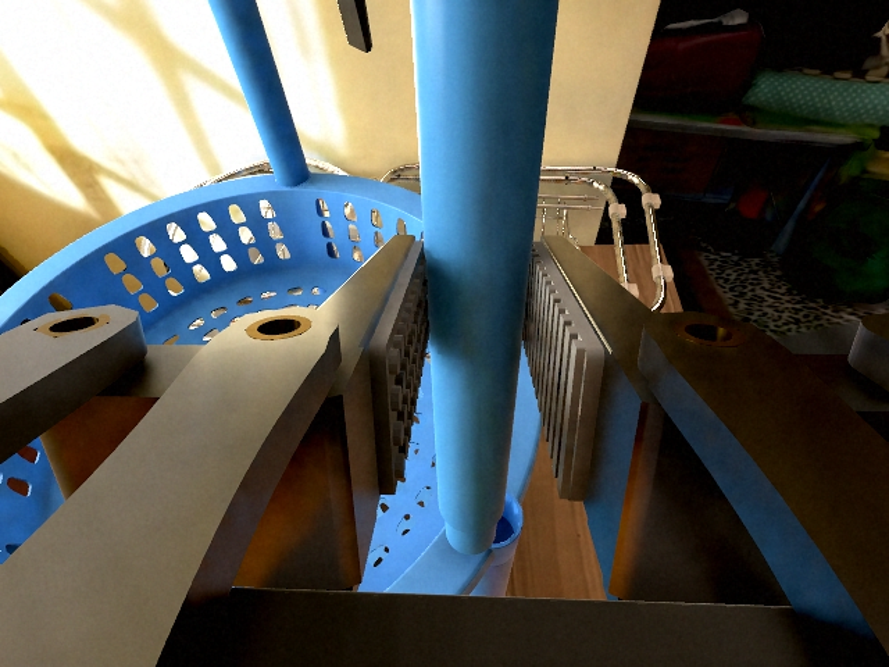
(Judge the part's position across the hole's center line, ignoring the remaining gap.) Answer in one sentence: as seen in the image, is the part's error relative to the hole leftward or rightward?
Its error is leftward.
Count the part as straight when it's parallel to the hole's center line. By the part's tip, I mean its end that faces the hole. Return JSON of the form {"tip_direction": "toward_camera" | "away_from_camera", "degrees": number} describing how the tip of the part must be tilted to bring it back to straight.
{"tip_direction": "away_from_camera", "degrees": 13}
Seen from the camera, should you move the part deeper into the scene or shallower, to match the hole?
Deeper
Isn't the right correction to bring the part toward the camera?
No
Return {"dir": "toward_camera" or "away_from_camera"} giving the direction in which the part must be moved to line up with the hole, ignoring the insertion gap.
{"dir": "away_from_camera"}
